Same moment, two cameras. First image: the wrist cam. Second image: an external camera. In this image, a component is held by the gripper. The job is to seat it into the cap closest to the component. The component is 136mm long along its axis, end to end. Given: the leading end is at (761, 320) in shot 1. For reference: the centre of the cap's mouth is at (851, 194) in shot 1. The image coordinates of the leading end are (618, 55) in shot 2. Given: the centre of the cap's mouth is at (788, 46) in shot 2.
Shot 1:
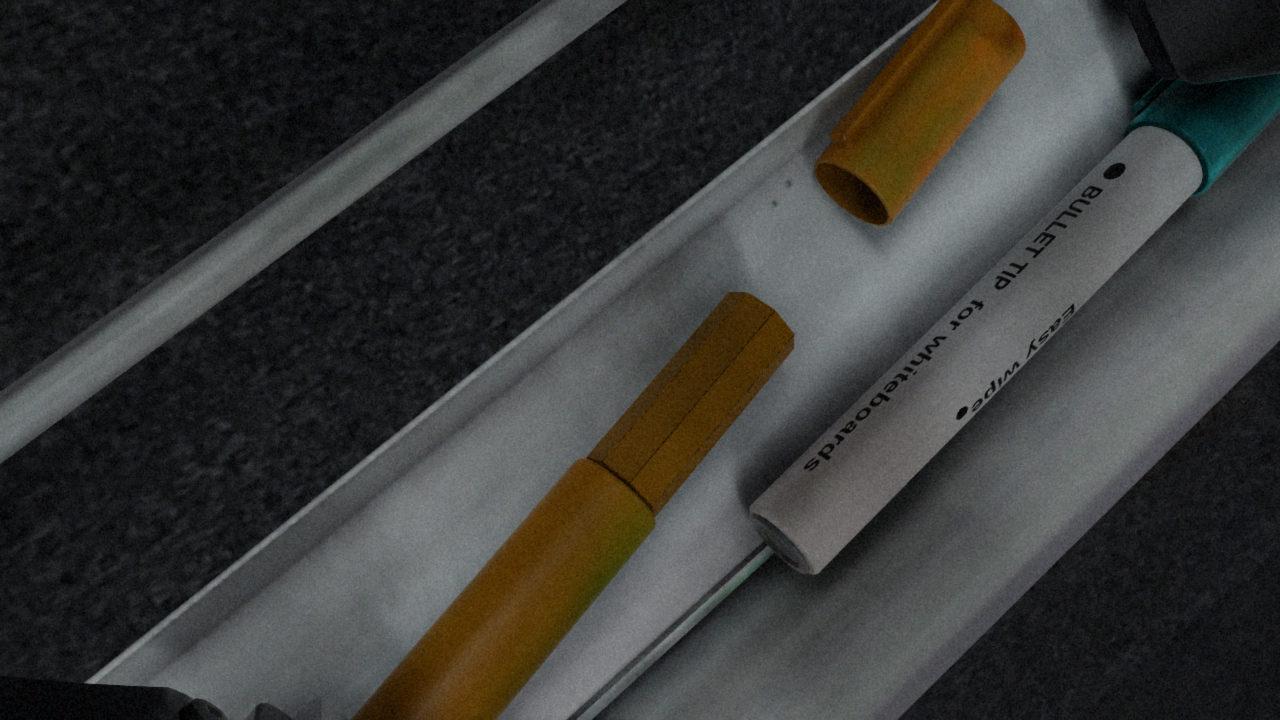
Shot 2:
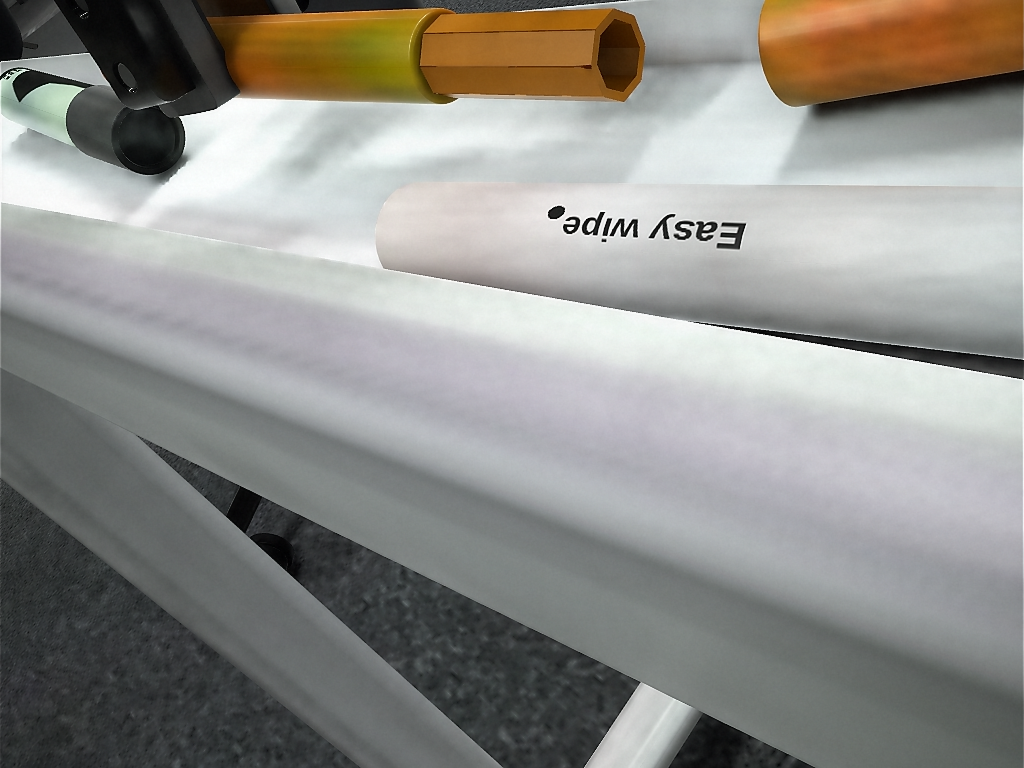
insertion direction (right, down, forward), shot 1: [0.64, -0.75, 0.14]
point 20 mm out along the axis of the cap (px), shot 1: (776, 284)

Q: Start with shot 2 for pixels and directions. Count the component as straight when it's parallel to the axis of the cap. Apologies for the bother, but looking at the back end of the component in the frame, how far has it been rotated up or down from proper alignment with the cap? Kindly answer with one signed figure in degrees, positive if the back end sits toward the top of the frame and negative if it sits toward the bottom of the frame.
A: +9°

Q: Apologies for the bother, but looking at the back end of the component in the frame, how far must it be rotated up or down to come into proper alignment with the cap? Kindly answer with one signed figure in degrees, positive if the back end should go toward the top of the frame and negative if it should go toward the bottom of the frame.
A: -9°
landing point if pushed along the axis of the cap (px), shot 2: (777, 23)
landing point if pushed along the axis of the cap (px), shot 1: (865, 196)
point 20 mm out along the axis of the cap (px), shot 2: (668, 69)
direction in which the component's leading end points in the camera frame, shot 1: [0.63, -0.72, 0.29]

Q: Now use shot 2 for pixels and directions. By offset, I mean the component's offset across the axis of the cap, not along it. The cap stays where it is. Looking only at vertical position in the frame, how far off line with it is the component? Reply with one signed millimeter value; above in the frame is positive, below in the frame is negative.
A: +3 mm

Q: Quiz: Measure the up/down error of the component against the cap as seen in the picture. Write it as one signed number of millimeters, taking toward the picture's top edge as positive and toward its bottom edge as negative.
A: +3 mm

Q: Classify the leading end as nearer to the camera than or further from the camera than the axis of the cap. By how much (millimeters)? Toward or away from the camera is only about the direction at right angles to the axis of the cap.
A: nearer, 2 mm

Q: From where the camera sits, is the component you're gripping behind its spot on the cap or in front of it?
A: In front
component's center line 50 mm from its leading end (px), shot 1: (558, 561)
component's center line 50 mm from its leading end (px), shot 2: (389, 57)
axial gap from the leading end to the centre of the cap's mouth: 27 mm

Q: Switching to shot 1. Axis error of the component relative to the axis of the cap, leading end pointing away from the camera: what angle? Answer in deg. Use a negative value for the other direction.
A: 9

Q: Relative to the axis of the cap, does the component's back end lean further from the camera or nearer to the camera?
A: nearer
